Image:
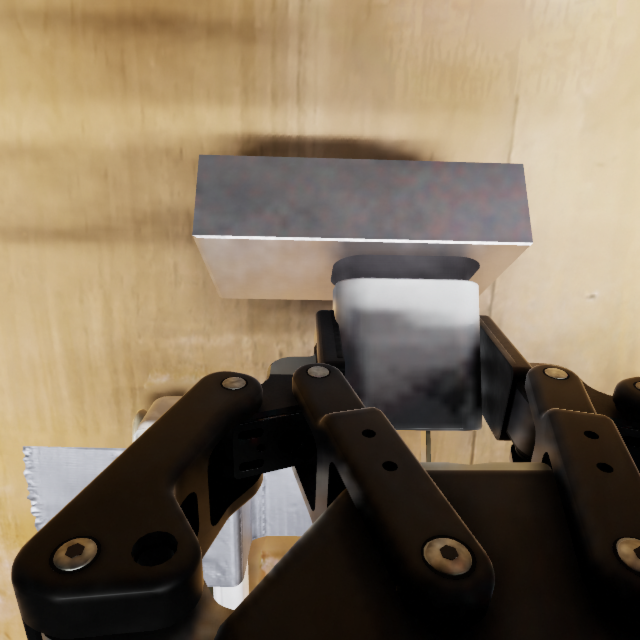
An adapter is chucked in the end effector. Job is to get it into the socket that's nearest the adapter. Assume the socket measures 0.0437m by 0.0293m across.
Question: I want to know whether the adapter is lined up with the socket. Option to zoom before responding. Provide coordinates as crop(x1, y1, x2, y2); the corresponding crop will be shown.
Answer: crop(260, 130, 580, 450)
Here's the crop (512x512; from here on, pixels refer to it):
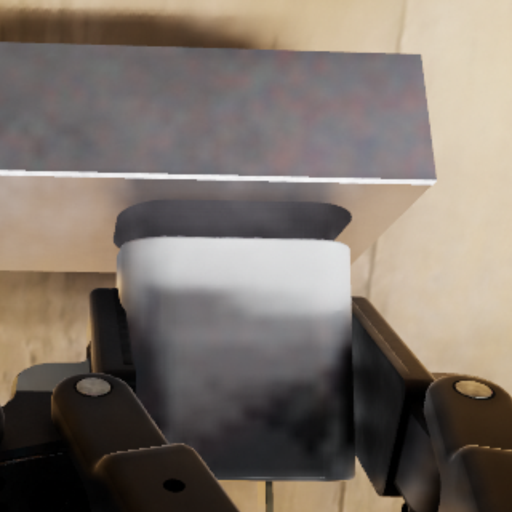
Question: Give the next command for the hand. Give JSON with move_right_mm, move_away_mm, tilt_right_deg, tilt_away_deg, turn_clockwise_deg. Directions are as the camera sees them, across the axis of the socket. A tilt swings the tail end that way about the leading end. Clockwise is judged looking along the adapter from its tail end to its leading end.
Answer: {"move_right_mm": 0.0, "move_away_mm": 0.4, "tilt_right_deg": 2, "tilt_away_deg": -9, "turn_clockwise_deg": -1}
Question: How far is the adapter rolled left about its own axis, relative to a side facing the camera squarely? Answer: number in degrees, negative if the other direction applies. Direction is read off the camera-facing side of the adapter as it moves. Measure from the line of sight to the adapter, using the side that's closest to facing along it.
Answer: -12
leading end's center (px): (228, 251)
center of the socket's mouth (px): (228, 231)
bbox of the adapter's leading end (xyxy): [116, 235, 347, 265]
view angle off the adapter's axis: 79°
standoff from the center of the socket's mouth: 4 mm
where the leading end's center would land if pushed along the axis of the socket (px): (227, 230)
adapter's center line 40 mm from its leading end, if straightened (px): (238, 464)
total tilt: 10°
